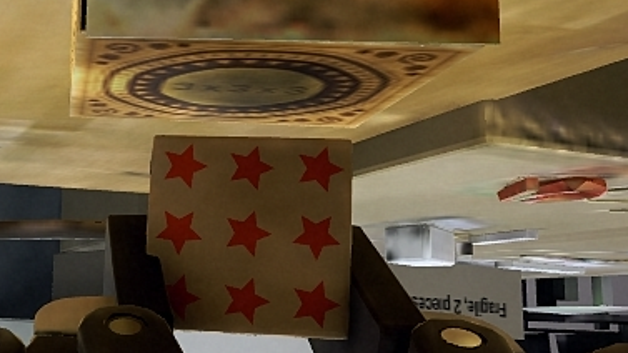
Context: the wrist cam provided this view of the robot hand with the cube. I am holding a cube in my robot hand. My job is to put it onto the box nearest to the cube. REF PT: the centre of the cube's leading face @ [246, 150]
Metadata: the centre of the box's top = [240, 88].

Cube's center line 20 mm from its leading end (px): [244, 270]
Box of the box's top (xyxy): [67, 31, 490, 128]
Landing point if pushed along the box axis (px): [246, 89]
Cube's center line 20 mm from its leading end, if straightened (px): [245, 270]
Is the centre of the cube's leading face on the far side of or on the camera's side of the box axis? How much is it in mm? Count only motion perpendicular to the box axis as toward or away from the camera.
1 mm to the far side
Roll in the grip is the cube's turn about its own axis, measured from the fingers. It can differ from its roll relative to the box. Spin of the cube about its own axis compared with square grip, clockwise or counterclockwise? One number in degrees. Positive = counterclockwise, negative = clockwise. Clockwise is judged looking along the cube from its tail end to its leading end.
8
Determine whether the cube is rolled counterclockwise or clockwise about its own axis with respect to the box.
Counterclockwise
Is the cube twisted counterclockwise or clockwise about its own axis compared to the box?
Counterclockwise
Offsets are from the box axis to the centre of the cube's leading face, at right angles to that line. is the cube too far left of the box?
no
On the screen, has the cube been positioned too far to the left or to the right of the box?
It has been positioned too far to the right.
